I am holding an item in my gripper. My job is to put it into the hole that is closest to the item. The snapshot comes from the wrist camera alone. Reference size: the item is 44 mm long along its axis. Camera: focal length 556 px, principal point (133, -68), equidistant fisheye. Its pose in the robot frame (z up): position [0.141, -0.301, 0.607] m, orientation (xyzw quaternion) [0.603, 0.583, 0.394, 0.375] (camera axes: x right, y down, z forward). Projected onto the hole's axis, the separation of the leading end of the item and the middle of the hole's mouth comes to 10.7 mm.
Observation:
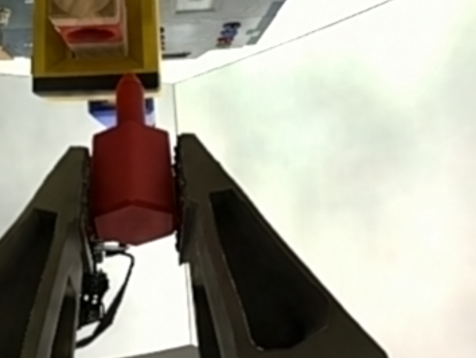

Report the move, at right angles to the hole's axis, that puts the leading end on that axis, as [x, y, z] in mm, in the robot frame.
[-2.7, -9.5, 0.0]
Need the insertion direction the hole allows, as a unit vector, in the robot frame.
[0.00, 0.00, -1.00]
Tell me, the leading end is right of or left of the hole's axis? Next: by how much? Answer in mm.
10 mm right
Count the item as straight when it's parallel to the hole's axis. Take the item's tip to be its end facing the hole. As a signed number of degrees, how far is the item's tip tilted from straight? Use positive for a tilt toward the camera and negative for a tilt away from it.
-36°
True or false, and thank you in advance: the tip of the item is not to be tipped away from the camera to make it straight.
True
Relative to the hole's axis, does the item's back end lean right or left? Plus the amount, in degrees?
1° left
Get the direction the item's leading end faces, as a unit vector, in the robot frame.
[0.59, 0.00, -0.81]
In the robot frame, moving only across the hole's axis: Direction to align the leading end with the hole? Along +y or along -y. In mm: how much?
9 mm -y
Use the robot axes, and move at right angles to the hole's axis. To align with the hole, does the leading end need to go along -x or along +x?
-x
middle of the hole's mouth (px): (90, 34)
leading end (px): (129, 76)
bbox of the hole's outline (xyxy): [67, 29, 113, 39]
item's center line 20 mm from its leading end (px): (131, 137)
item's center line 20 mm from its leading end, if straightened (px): (132, 154)
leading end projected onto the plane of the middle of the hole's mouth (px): (128, 35)
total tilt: 36°
